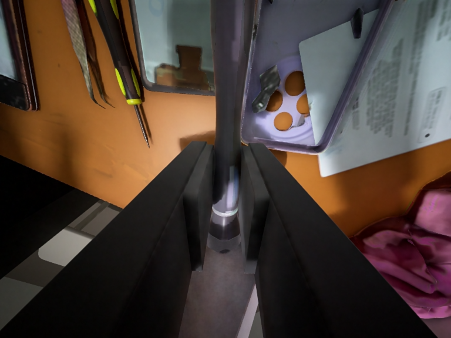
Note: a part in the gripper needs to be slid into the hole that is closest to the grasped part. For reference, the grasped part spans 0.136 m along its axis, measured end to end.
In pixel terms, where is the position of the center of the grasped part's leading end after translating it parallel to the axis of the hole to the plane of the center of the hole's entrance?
[224, 232]
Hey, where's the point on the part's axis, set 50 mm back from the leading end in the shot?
[227, 137]
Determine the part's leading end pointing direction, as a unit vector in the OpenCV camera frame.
[-0.03, 0.90, 0.44]
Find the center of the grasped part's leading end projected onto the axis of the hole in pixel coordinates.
[222, 231]
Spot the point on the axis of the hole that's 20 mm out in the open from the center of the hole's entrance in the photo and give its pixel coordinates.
[220, 207]
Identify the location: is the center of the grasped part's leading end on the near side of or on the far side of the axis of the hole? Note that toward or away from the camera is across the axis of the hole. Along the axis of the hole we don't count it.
far side
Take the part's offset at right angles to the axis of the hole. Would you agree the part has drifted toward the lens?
No
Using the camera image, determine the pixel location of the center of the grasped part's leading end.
[224, 228]
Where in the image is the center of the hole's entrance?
[223, 235]
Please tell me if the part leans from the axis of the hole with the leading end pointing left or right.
left
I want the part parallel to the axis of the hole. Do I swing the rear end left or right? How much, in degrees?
left, 5°
